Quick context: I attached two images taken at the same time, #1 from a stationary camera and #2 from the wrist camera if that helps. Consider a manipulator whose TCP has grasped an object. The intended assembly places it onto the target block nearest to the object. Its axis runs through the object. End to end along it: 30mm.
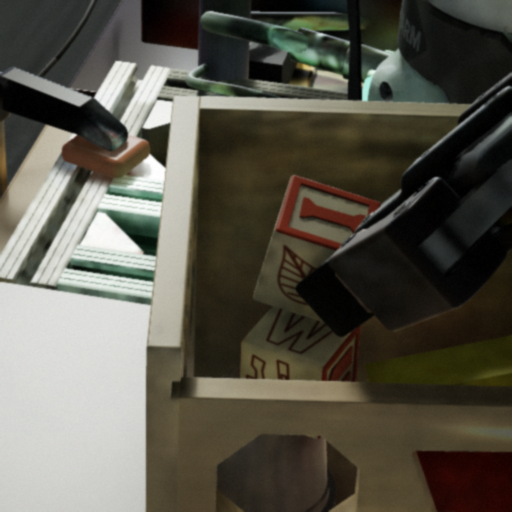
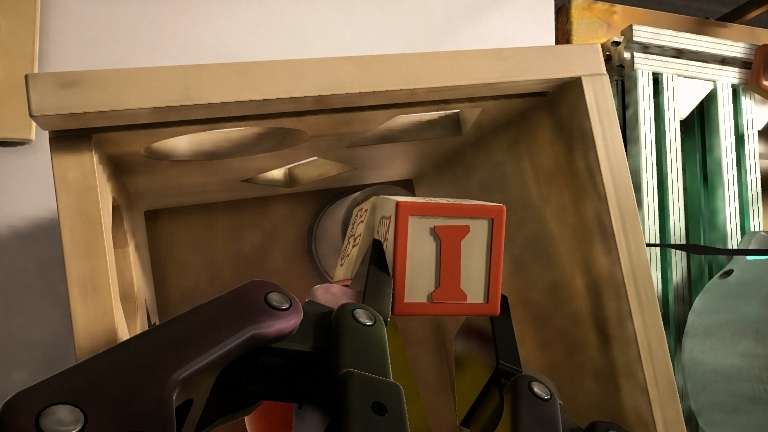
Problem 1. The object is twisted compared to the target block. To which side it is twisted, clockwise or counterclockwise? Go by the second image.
Counterclockwise

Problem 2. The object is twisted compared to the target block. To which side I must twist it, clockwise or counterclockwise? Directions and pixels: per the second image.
Clockwise

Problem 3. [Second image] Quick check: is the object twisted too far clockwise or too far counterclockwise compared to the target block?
counterclockwise

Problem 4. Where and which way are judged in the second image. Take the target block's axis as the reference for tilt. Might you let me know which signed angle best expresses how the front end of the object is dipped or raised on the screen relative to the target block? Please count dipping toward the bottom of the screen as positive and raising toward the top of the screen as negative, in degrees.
-11°

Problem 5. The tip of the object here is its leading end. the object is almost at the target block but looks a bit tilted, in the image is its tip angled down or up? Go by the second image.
its tip is angled up.

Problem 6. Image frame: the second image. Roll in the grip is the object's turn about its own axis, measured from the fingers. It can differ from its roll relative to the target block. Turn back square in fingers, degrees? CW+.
+21°

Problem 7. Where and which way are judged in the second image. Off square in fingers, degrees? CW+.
-21°

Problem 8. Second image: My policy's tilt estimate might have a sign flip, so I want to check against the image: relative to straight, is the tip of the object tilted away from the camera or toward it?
The tip is tilted away from the camera.

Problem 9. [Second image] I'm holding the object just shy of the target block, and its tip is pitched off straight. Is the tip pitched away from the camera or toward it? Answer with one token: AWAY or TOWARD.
AWAY

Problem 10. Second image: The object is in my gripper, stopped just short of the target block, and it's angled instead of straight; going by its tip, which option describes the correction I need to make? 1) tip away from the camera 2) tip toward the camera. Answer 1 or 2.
2
